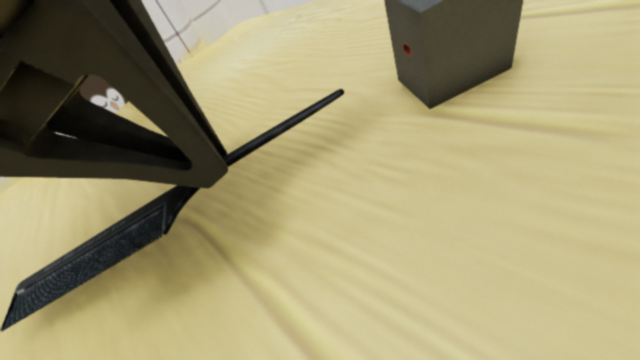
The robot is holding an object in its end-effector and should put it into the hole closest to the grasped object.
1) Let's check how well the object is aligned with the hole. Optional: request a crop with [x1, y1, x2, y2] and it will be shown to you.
[240, 0, 450, 210]
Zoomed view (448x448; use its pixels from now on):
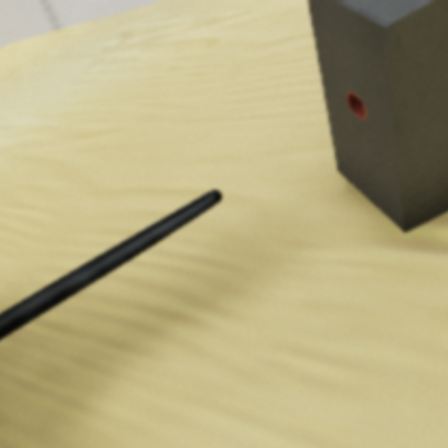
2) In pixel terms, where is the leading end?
(221, 192)
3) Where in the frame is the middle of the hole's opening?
(356, 105)
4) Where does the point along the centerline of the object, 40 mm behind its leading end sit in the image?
(64, 286)
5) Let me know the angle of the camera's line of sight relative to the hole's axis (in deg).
69 degrees
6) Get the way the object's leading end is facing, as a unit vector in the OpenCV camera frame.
[0.87, -0.49, -0.11]
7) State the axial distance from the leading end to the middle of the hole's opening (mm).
34 mm
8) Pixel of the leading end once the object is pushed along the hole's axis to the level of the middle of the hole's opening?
(367, 116)
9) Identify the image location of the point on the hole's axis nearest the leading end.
(213, 181)
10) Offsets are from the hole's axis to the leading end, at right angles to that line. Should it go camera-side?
No.
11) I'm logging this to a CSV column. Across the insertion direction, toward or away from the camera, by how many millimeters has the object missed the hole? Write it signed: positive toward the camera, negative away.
3
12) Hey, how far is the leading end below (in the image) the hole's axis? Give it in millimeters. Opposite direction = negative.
3
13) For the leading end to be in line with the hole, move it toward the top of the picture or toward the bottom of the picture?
Up
